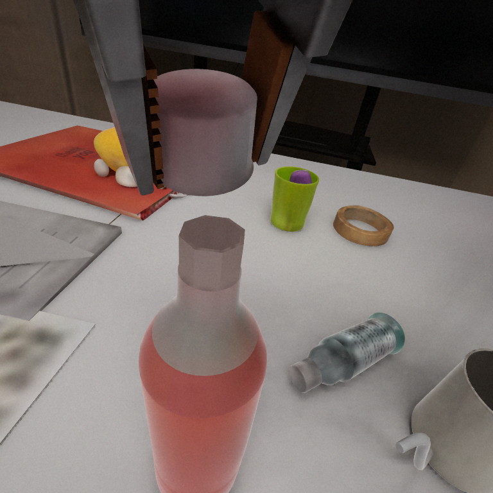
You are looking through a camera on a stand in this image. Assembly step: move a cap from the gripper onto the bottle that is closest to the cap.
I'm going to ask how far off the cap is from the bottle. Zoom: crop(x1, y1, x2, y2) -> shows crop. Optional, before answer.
crop(80, 40, 330, 290)
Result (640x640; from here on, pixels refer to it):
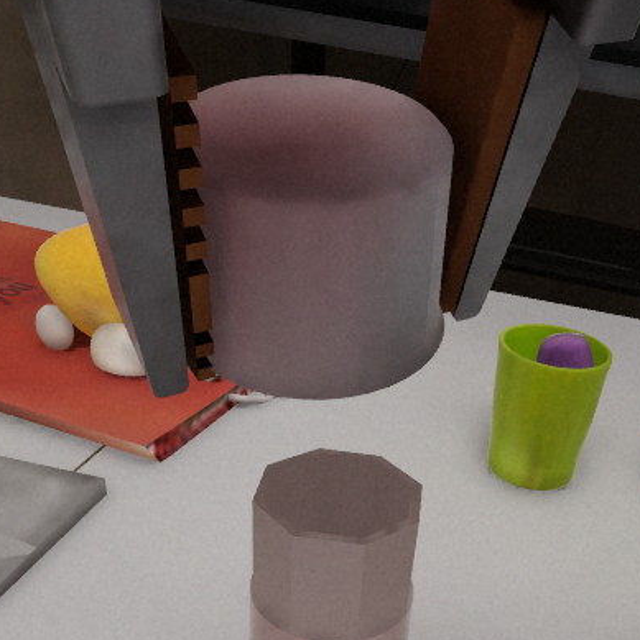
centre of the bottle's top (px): (340, 492)
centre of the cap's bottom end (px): (316, 316)
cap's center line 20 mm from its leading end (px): (310, 151)
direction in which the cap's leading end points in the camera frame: [-0.07, 0.65, 0.75]
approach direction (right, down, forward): [-0.12, 0.80, 0.58]
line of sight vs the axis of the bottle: 56°
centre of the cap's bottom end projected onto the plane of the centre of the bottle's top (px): (308, 486)
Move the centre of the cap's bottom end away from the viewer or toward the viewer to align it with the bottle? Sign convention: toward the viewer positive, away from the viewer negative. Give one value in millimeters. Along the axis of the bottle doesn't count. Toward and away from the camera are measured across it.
+1.0
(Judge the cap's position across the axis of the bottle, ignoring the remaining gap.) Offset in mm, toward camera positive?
-1.0 mm
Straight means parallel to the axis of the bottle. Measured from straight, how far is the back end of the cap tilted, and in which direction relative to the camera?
13°, toward the camera
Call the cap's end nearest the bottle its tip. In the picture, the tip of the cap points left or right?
right
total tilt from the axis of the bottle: 13°
